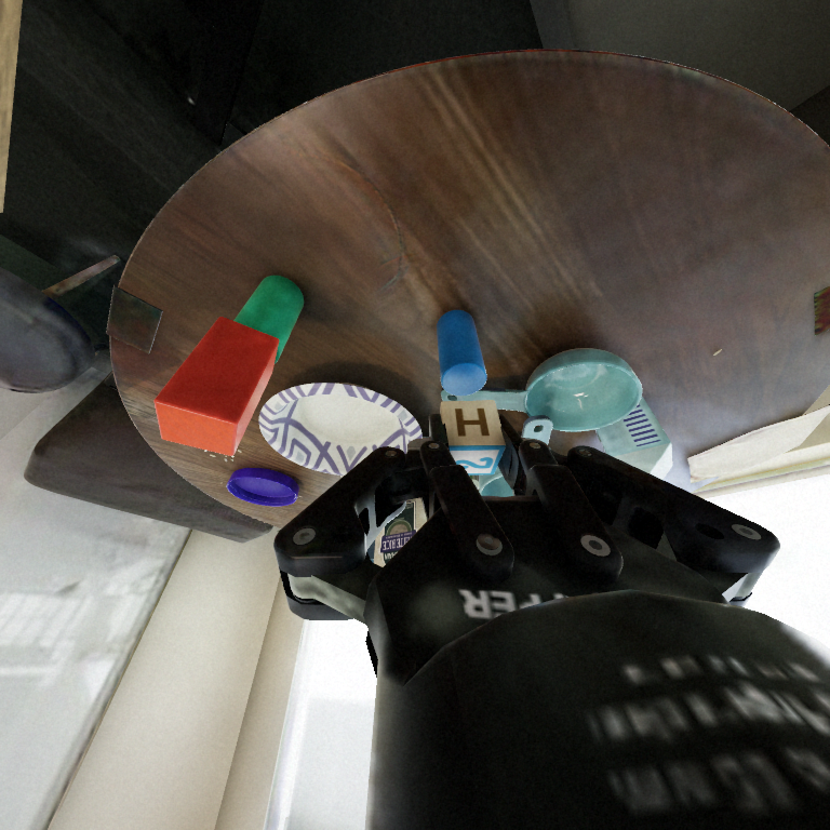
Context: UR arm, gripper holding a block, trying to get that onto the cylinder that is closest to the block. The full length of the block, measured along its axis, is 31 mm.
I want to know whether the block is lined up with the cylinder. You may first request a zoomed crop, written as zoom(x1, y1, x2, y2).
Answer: zoom(380, 350, 530, 500)
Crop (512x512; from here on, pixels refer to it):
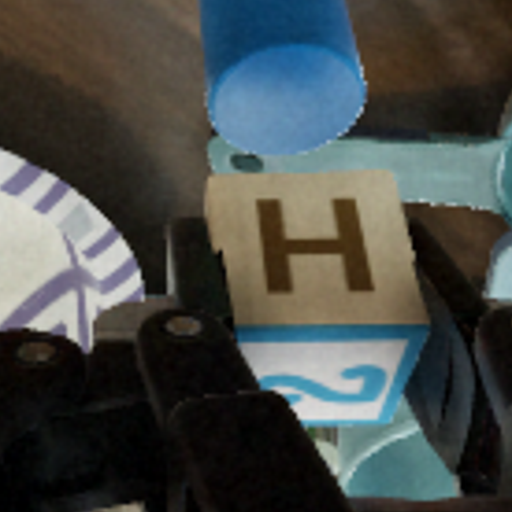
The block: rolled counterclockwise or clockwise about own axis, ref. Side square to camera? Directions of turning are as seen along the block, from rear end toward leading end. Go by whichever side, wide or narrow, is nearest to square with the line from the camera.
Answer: Clockwise
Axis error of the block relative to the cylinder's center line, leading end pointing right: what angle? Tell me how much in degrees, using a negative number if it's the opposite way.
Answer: 0
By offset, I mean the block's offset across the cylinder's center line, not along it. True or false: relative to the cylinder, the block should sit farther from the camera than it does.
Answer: False
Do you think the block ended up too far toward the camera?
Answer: No
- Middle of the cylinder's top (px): (286, 105)
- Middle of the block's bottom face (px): (289, 225)
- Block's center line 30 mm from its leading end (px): (312, 377)
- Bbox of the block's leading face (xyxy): [197, 166, 394, 276]
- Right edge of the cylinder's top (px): (366, 92)
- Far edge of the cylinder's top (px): (294, 157)
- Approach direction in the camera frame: [0.00, -0.77, 0.63]
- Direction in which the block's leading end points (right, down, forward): [-0.01, -0.78, 0.63]
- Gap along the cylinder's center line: 25.6 mm
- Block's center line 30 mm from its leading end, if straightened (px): (311, 376)
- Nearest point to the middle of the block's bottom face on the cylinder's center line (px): (303, 210)
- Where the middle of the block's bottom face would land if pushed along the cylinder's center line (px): (273, 120)
